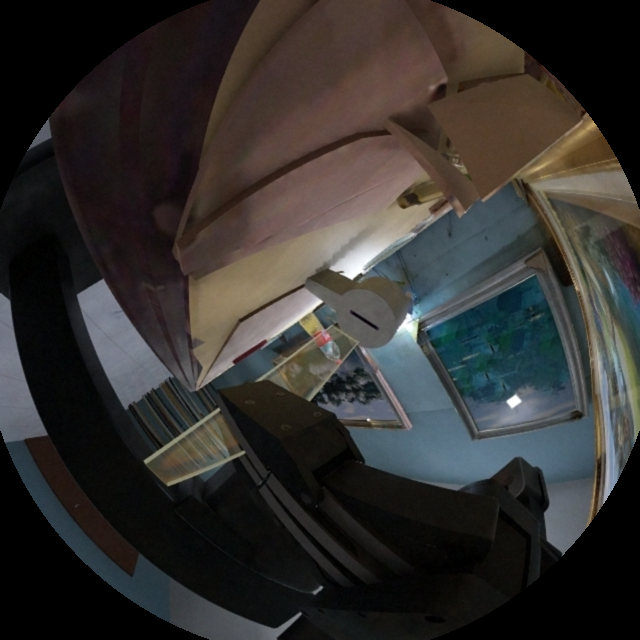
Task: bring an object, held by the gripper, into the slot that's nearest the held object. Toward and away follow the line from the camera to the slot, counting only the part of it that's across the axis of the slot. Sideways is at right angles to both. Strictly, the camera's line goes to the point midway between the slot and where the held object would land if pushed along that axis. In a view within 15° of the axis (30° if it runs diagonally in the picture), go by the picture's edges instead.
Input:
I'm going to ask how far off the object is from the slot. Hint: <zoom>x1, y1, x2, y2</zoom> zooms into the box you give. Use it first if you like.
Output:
<zoom>260, 270, 410, 420</zoom>
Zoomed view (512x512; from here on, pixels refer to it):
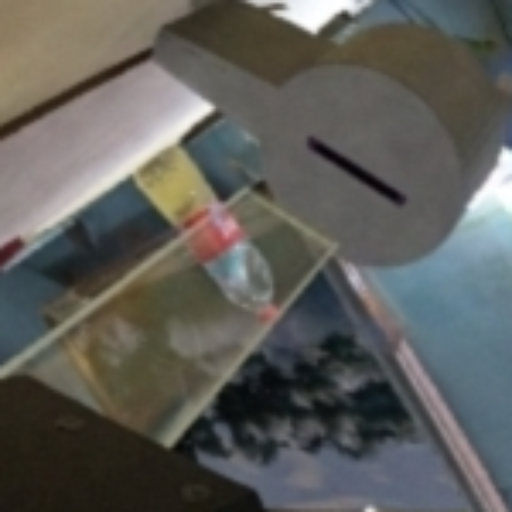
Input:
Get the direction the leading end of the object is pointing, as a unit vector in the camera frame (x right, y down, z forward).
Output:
[0.37, -0.21, 0.91]
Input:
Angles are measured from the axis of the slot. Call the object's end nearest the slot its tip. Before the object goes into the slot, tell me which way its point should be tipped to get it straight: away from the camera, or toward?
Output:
Toward
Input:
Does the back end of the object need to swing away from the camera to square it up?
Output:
Yes
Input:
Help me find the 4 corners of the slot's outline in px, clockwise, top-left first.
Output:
(316, 140), (399, 193), (394, 202), (312, 149)
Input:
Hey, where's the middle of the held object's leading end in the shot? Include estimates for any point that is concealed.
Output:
(293, 217)
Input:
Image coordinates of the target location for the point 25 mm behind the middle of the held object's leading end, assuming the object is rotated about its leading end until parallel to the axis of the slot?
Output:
(242, 264)
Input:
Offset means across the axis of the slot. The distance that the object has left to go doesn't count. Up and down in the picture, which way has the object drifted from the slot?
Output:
Up
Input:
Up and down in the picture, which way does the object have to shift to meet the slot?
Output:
Down
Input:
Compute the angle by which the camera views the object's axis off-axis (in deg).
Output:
22 degrees
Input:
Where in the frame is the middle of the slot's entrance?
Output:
(355, 171)
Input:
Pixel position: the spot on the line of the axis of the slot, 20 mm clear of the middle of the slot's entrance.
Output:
(324, 201)
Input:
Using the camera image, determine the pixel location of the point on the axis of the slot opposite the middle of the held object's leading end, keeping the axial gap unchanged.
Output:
(301, 224)
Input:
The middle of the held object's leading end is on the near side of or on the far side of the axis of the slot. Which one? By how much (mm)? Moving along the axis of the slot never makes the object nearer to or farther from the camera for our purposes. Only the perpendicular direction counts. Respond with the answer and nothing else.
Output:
far side, 0.4 mm
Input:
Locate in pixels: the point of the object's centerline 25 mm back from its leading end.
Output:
(265, 245)
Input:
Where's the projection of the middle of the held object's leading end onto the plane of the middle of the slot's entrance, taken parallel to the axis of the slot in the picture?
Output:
(348, 165)
